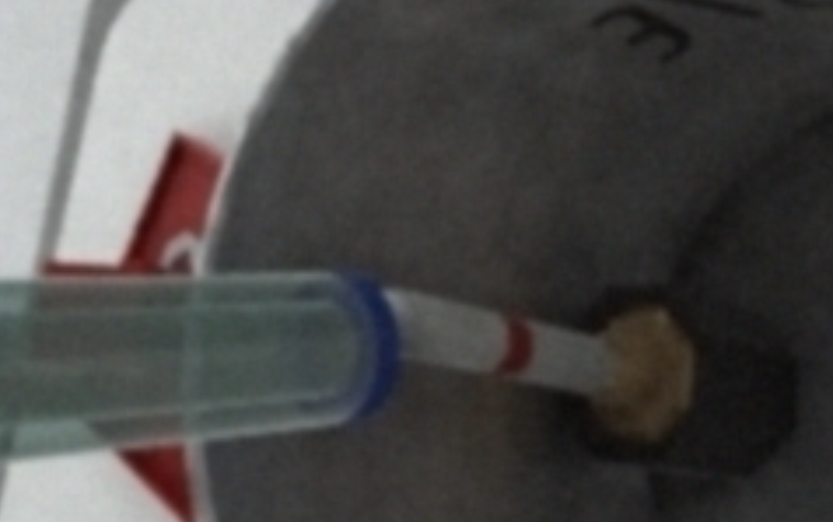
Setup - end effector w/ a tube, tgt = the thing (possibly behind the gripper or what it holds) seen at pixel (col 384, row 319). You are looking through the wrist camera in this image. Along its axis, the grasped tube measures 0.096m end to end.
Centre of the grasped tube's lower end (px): [350, 347]
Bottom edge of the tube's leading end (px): [344, 420]
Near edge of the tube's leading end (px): [401, 358]
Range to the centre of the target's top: 26.7 cm
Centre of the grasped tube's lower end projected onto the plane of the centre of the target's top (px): [375, 352]
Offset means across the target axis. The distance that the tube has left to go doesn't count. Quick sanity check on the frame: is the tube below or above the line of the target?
Below
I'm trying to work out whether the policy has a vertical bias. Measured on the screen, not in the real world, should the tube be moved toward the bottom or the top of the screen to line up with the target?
Top
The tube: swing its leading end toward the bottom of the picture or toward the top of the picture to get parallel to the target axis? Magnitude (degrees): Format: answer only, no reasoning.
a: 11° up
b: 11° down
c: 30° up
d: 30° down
b
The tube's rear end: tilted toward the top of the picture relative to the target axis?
No
